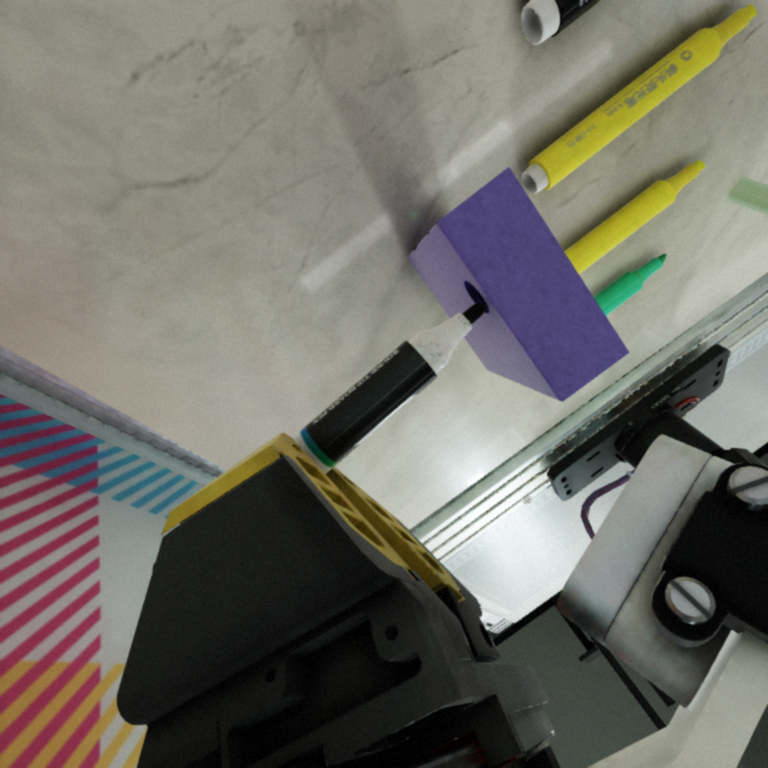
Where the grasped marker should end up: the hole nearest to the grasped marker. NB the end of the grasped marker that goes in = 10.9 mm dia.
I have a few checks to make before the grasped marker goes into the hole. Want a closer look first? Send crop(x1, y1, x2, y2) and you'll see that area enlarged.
crop(360, 220, 540, 400)
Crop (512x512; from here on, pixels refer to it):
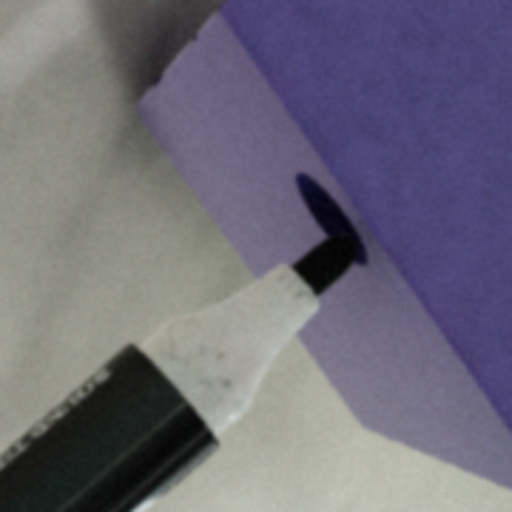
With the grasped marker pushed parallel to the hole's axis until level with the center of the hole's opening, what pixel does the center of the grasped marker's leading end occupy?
[361, 234]
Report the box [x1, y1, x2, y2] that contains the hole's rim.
[296, 172, 367, 266]
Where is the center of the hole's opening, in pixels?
[331, 219]
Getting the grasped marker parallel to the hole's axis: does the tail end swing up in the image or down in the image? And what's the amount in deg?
4 degrees up
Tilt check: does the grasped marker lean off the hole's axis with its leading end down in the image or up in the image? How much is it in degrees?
4 degrees up
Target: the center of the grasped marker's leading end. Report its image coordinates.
[353, 239]
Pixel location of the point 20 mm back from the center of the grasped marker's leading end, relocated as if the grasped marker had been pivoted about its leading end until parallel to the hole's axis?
[208, 349]
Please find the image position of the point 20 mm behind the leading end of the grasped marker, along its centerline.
[215, 358]
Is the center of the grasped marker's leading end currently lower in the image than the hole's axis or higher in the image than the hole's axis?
Lower
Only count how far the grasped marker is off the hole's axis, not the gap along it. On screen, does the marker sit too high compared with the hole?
No
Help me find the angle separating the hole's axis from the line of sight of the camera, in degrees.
77
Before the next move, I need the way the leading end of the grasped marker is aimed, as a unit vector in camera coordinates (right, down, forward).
[0.76, -0.65, -0.03]
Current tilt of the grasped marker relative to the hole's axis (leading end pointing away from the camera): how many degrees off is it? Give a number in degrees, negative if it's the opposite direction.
1
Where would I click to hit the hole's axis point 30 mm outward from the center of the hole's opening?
[124, 377]
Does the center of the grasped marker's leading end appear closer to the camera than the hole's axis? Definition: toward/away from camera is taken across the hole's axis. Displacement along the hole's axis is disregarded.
Yes
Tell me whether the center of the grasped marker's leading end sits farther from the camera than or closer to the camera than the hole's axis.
Closer
